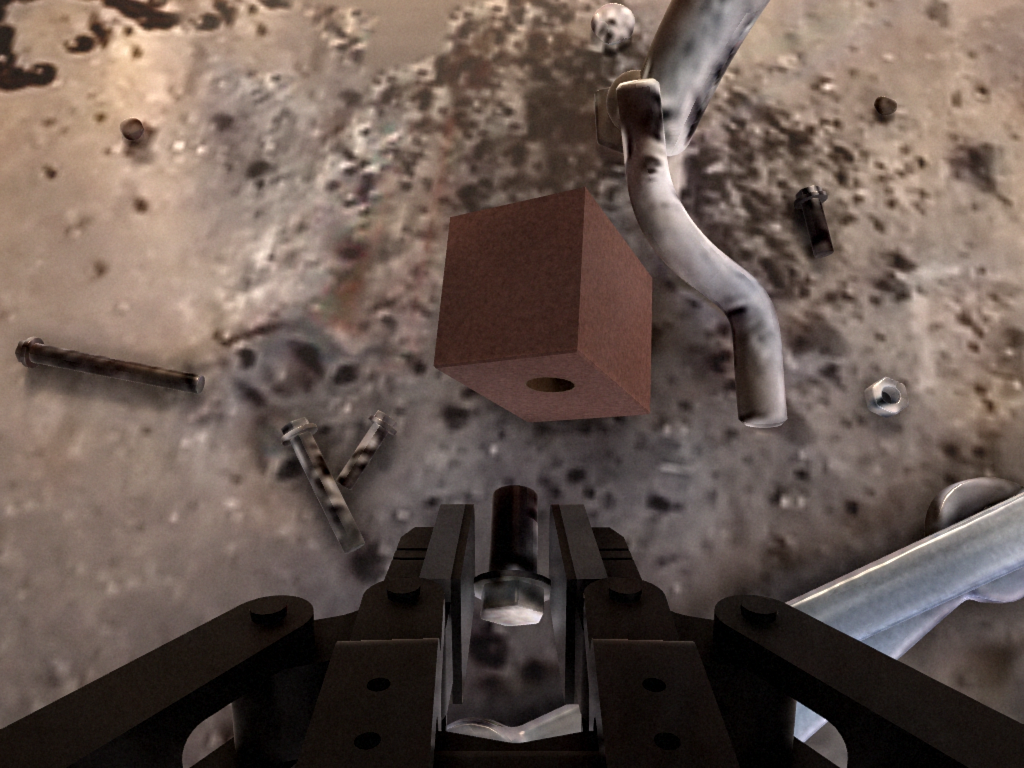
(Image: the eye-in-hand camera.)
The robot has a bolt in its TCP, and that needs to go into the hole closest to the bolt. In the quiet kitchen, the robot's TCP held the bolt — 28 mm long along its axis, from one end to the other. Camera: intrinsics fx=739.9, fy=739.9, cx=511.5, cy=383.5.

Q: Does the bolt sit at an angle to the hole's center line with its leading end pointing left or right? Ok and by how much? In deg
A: left, 1°

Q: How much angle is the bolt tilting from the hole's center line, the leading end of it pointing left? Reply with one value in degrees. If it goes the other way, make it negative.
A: 1

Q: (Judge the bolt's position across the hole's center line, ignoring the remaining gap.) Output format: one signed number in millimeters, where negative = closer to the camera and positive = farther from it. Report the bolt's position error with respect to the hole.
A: -2.0

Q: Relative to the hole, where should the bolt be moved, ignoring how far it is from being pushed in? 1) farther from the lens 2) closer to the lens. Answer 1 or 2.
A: 1

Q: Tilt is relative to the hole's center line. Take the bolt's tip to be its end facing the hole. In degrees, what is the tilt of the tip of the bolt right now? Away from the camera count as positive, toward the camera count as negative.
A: +18°

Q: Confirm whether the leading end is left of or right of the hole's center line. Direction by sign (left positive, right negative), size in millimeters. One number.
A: 6.4

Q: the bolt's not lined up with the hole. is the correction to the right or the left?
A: to the right
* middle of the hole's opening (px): (550, 385)
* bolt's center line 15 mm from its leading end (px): (512, 557)
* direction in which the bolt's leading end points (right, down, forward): [0.05, -0.80, 0.59]
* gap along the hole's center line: 27.3 mm
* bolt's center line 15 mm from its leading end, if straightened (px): (510, 562)
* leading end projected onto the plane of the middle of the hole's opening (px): (523, 380)
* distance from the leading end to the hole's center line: 6.7 mm
